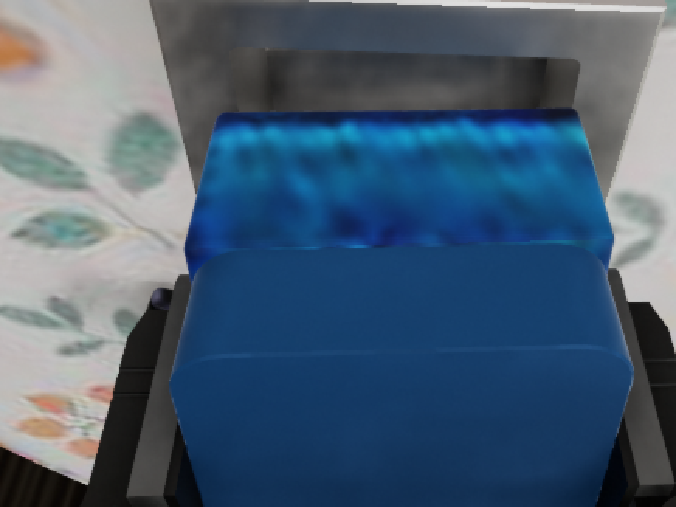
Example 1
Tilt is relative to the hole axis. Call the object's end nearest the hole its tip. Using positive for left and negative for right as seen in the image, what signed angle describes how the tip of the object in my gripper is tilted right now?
3°
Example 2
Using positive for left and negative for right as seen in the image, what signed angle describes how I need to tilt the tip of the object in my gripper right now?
-3°
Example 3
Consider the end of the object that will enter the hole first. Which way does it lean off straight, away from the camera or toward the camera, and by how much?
Away from the camera, 6°
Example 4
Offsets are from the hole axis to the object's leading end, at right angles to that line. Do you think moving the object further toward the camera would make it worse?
No
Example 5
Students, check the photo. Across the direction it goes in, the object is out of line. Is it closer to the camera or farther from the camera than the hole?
Farther
